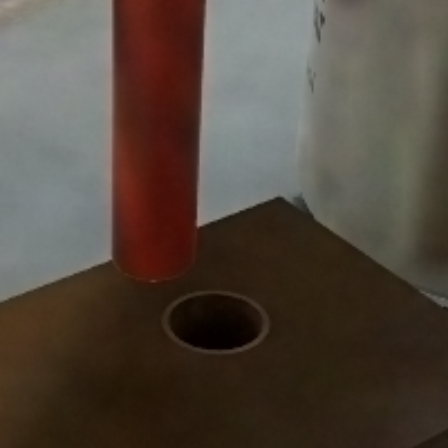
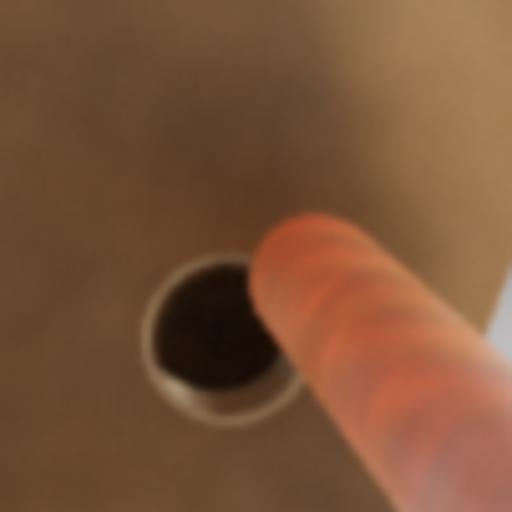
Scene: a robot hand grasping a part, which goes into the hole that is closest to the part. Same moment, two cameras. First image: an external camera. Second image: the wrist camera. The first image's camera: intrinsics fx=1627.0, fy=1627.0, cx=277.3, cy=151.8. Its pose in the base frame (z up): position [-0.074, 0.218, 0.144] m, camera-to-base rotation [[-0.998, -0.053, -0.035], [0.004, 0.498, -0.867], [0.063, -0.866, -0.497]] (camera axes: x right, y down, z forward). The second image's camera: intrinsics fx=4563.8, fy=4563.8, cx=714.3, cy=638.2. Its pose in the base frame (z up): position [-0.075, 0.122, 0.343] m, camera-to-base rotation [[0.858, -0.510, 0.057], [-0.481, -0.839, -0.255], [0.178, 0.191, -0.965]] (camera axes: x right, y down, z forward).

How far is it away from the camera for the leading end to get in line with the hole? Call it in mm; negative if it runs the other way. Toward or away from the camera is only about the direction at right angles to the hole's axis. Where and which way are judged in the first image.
2
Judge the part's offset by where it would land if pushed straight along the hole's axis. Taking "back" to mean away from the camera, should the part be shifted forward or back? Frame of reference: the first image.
back
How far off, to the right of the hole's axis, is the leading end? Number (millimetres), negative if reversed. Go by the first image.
-7
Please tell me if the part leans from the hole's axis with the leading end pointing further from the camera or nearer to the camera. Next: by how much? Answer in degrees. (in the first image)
2 deg further
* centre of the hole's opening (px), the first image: (216, 321)
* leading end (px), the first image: (153, 257)
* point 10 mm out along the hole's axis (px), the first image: (220, 242)
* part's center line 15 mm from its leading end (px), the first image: (156, 131)
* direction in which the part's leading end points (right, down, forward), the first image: [-0.06, 0.85, 0.52]
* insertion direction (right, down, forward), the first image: [-0.06, 0.87, 0.50]
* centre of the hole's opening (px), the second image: (228, 340)
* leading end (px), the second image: (316, 280)
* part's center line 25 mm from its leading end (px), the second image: (351, 319)
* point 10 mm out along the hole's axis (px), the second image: (240, 360)
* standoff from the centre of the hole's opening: 9 mm
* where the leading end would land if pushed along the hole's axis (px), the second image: (304, 265)
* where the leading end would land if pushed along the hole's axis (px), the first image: (150, 328)
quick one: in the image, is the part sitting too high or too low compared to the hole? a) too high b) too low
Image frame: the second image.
a
